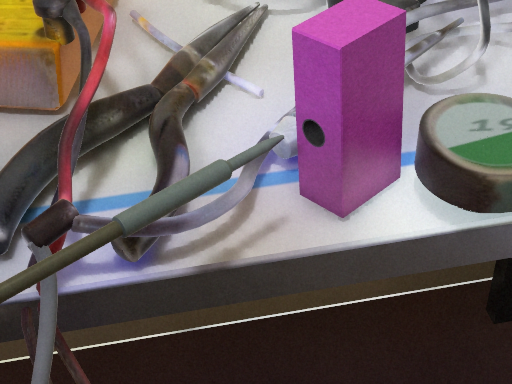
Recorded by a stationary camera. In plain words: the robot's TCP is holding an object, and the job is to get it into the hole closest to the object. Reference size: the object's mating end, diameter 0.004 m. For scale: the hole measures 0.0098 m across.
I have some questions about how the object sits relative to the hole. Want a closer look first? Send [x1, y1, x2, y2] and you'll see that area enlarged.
[180, 40, 340, 200]
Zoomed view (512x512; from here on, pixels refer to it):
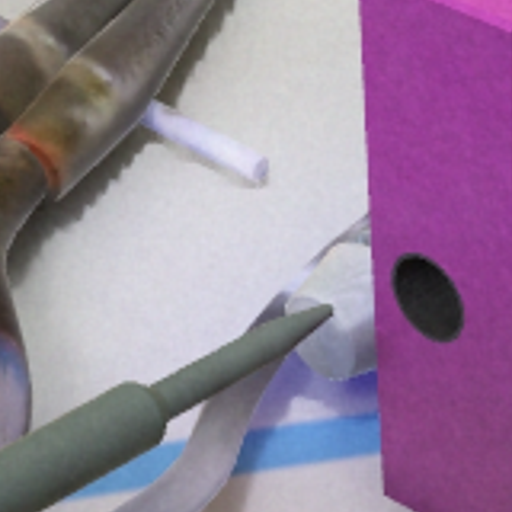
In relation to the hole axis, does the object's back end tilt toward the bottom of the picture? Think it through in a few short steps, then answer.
Leading end at [331, 308]
30 mm back along its center line: [118, 426]
If it were straight, that would be at [122, 436]
The difference has a component of 10.7 px toward the top of the picture
At about 9.92 px/mm, that's 10.7 / 9.92 = 1.1 mm
Its back end leans asin(1.1 / 30) = 2° that way, so its leading end points toward the bottom of the picture
So: no
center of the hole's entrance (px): [427, 297]
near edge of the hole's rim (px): [450, 283]
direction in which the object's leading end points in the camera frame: [0.73, -0.43, 0.53]
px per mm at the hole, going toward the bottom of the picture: 9.2
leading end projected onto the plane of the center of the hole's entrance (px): [409, 259]
